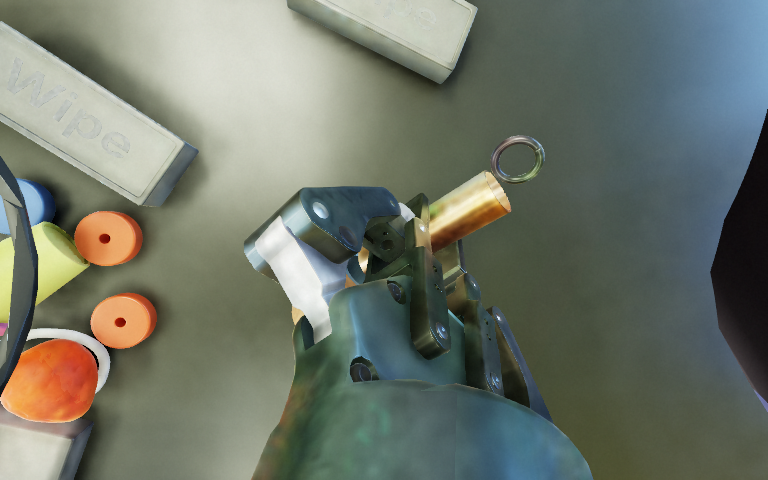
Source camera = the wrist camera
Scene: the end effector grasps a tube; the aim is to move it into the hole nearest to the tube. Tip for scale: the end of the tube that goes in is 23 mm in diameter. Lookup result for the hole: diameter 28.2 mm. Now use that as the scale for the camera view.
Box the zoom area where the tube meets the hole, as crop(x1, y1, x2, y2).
crop(330, 120, 530, 320)
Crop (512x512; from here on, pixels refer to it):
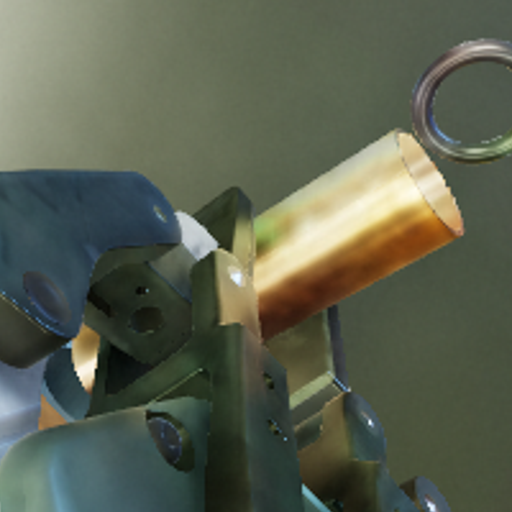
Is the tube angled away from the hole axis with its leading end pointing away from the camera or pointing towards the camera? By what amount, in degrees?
Away, 5.6 deg
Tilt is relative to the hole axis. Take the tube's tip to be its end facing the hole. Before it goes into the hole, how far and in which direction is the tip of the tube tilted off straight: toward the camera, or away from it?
5.6° away from the camera
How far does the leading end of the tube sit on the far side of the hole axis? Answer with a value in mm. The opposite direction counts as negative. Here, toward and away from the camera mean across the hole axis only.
4.1
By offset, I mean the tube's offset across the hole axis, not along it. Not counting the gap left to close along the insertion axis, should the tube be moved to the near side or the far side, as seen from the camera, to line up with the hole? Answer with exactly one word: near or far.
near
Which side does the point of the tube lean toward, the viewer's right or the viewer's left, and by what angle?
The viewer's left, 18.7°
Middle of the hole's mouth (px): [97, 392]
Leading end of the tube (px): [108, 369]
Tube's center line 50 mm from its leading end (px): [283, 266]
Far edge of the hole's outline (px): [116, 366]
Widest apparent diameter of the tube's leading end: 99 px
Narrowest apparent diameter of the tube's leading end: 57 px
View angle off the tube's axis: 55.2 deg
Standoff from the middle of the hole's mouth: 4.1 mm
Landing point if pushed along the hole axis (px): [99, 381]
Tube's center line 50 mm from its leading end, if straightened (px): [232, 202]
